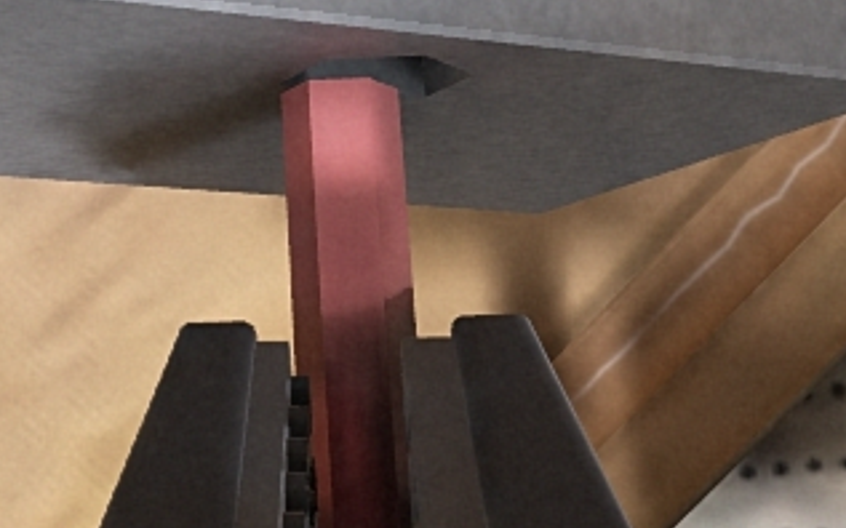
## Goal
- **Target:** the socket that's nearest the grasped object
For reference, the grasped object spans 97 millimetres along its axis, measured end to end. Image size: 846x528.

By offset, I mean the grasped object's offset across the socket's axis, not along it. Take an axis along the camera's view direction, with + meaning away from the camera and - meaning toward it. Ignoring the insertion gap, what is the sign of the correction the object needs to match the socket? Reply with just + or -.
+

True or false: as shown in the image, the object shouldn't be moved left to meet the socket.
True

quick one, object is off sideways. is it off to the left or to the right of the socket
to the left
